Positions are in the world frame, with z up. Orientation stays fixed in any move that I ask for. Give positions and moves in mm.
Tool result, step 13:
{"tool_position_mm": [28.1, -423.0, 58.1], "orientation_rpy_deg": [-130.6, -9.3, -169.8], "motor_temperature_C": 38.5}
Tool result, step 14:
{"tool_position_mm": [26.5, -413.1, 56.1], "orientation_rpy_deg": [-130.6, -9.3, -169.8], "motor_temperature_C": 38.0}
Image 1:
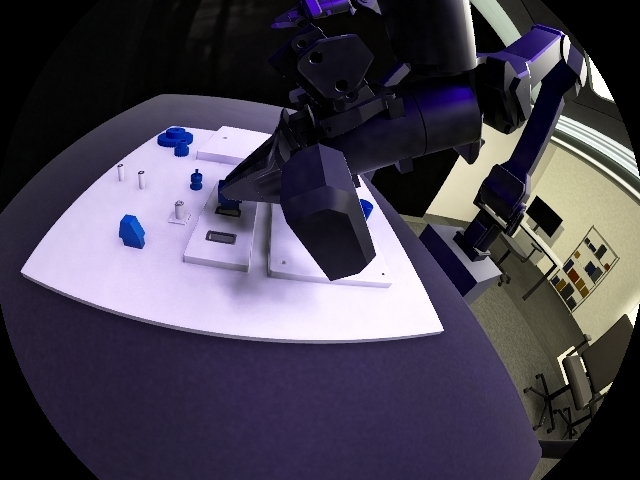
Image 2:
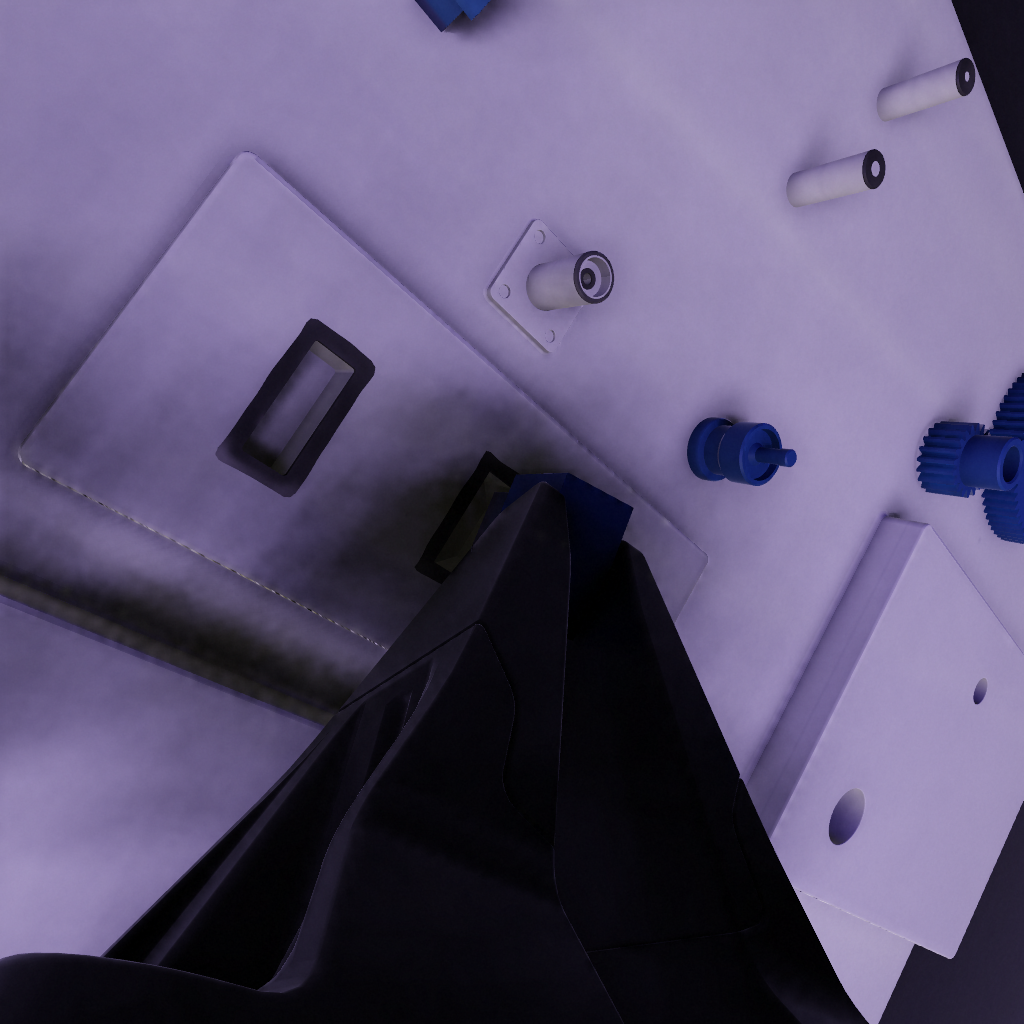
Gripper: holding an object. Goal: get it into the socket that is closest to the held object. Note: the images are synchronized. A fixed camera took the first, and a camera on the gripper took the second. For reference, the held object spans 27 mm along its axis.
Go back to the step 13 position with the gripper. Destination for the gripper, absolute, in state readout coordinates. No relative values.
[28.1, -423.0, 58.1]
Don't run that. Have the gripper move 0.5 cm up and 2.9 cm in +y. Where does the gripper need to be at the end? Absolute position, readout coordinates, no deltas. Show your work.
Now at [26.5, -413.1, 56.1]
Move by [0.0, 29.0, 5.0]
x: 26.5 + 0.0 = 26.5
y: -413.1 + 29.0 = -384.1
z: 56.1 + 5.0 = 61.1
=> [26.5, -384.1, 61.1]
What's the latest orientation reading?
[-130.6, -9.3, -169.8]
